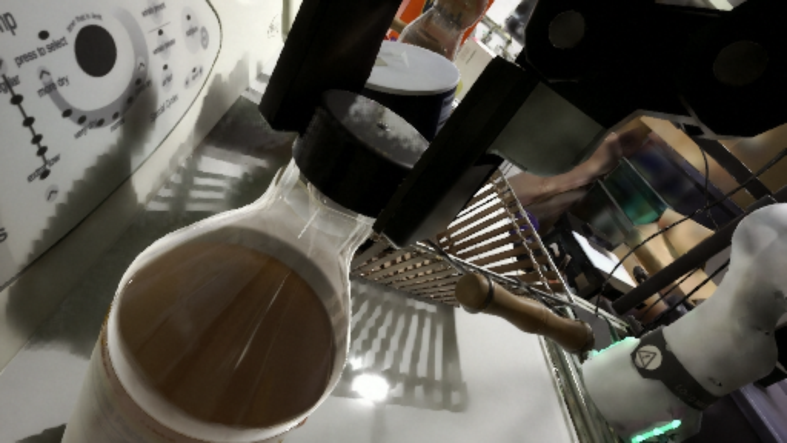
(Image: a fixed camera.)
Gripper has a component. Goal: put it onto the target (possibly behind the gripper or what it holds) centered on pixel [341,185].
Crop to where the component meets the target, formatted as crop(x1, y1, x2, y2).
crop(230, 70, 450, 290)
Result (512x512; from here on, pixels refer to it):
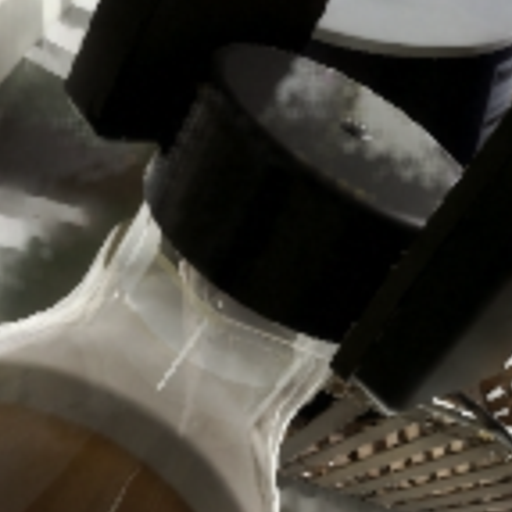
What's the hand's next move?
Tilt the component's top 4 degrees right and 2 degrees towards the camera, pivoting on its lower end. Move the component 1.2 mm left and 1.7 mm towards the camera. Then slide it straight on.
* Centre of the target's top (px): (257, 265)
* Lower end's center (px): (289, 243)
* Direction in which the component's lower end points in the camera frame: [-0.51, 0.71, 0.49]
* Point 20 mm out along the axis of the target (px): (371, 106)
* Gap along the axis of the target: 3.2 mm
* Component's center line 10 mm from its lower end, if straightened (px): (344, 167)
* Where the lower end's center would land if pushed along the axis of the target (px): (273, 265)
